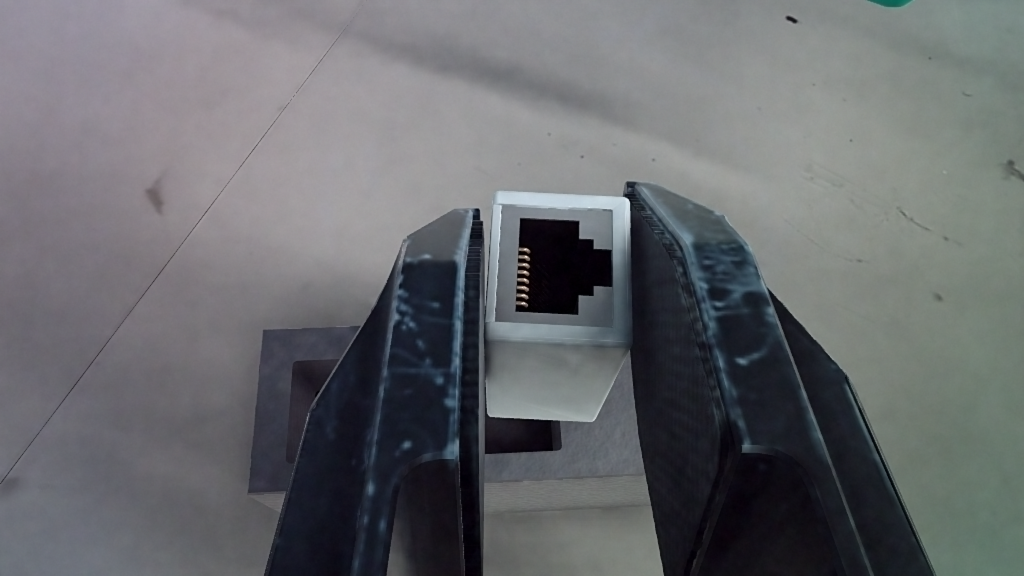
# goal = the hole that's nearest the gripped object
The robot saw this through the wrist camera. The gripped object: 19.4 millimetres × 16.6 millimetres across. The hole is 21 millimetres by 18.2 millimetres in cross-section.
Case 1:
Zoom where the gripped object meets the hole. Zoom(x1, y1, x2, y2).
zoom(330, 210, 690, 570)
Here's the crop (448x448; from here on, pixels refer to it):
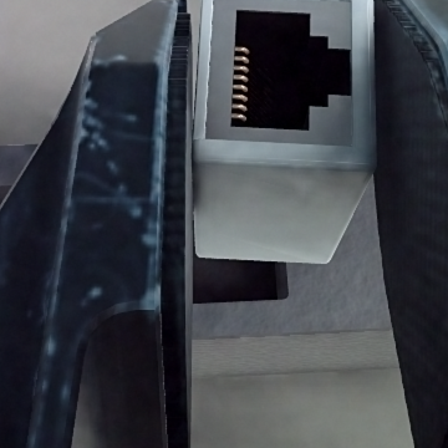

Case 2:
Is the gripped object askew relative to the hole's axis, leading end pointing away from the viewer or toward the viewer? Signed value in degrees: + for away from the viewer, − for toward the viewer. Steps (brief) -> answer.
If it were straight, the gripped object would be seen about 19° from end-on
It's seen about 19° from end-on
Its upper end leans 19 - 19 = 0°
Final answer: 0

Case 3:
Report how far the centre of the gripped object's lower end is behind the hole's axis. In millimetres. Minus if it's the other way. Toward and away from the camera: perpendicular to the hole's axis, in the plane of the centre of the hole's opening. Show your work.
Leading end at (264, 187), hole at (228, 237)
Gap along the axis ≈ 33.9 mm
Pushed straight in, it lands at (252, 256)
Its miss has a component of 15.7 px toward the viewer
Scale that way ≈ 6.05 px/mm
Offset = 15.7 / 6.05 = 2.6 mm
Final answer: -2.6

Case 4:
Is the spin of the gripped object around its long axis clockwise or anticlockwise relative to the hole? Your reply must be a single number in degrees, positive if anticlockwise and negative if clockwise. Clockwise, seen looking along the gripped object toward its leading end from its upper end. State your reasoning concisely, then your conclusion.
Across its leading end, its midline runs from (199, 183) to (330, 190)
Matched to the hole, that would run from (199, 189) to (329, 184)
So it's rolled about 6° clockwise
Final answer: -6
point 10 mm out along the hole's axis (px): (229, 218)
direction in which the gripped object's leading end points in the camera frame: [-0.02, 0.41, 0.91]
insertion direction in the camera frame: [-0.02, 0.42, 0.91]
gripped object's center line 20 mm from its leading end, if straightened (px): (275, 125)
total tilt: 1°
